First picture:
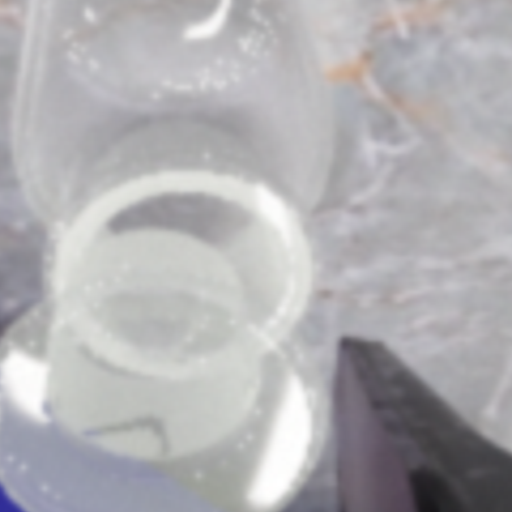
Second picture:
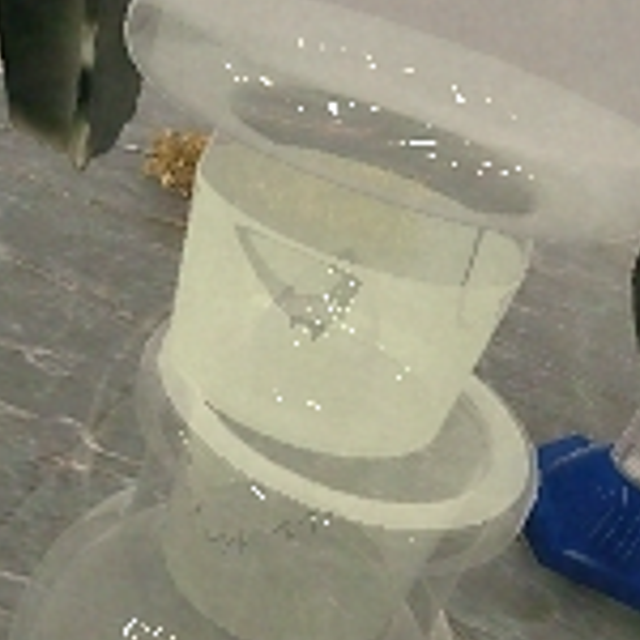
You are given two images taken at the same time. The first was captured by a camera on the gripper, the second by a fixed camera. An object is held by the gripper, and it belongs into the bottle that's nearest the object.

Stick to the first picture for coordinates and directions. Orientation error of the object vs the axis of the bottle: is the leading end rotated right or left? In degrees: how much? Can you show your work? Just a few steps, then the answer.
Leading end at [151, 307]
20 mm back along its center line: [152, 410]
If it were straight, that would be at [155, 420]
The difference has a component of 2.4 px left
At about 9.14 px/mm, that's 2.4 / 9.14 = 0.3 mm
Its back end leans asin(0.3 / 20) = 1° that way, so its leading end points right
So: right, 1°
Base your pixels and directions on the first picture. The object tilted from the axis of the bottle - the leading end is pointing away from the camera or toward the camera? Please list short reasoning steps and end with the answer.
If it were straight, the object would be seen about 39° from end-on
It's seen about 34° from end-on
Its back end leans 39 - 34 = 5° toward the camera, so its leading end points away from the camera
So: away
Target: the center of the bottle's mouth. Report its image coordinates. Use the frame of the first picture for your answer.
[183, 279]
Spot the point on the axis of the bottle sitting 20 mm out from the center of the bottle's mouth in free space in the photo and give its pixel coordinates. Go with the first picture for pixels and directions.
[190, 389]
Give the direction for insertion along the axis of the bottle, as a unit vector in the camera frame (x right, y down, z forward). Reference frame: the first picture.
[-0.04, -0.60, 0.80]
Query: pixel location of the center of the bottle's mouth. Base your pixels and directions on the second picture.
[348, 398]
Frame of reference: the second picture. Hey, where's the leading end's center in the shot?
[306, 375]
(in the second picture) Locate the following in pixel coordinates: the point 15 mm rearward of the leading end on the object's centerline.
[369, 194]
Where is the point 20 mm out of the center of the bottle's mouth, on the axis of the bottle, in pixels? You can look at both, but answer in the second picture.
[441, 169]
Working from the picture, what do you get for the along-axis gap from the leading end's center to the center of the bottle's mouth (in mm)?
2.1 mm
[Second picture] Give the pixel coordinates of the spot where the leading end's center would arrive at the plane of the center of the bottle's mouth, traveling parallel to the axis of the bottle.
[298, 397]
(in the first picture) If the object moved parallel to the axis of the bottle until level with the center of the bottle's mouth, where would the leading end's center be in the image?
[151, 296]
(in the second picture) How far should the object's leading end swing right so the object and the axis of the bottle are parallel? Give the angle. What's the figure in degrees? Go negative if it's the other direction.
-1
